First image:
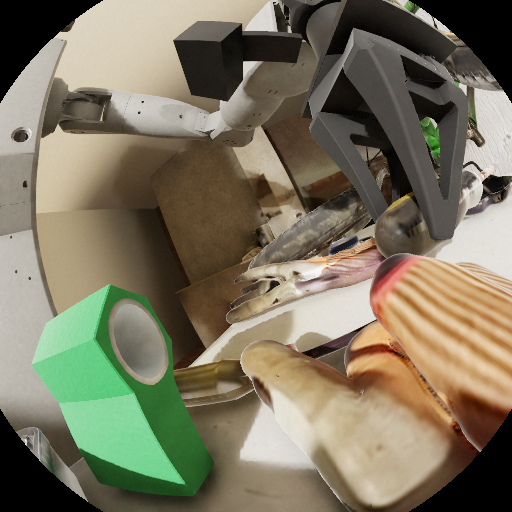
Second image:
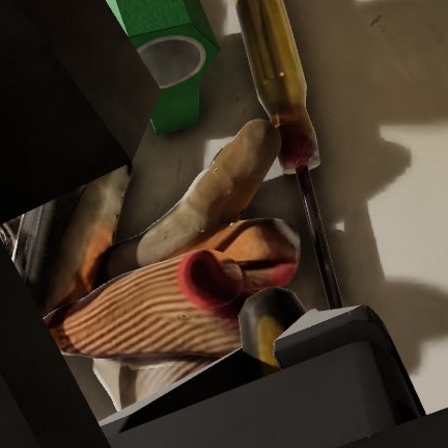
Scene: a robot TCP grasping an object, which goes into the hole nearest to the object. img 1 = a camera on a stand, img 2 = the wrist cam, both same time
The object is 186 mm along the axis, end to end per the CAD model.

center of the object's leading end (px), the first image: (383, 245)
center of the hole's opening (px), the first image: (141, 340)
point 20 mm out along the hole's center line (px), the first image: (184, 323)
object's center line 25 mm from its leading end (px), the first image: (417, 223)
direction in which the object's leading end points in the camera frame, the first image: [-0.91, 0.42, -0.06]
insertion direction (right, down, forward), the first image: [-0.91, 0.42, -0.04]
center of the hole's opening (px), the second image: (166, 64)
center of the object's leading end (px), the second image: (260, 290)
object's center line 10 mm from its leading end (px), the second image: (271, 317)
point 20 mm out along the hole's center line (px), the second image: (181, 104)
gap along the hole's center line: 99.1 mm
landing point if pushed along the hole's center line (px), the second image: (177, 69)
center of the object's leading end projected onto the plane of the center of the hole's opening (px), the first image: (152, 352)
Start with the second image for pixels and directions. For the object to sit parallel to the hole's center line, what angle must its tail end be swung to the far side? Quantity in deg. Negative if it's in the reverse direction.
0
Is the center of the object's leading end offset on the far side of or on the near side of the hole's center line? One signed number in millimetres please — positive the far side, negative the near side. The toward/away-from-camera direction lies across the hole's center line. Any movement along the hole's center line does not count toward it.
+5.5
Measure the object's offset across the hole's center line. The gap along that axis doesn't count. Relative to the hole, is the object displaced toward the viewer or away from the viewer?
Away from the viewer
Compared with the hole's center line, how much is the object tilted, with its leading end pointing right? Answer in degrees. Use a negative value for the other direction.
-1
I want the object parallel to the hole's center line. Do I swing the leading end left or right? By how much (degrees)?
right, 1°
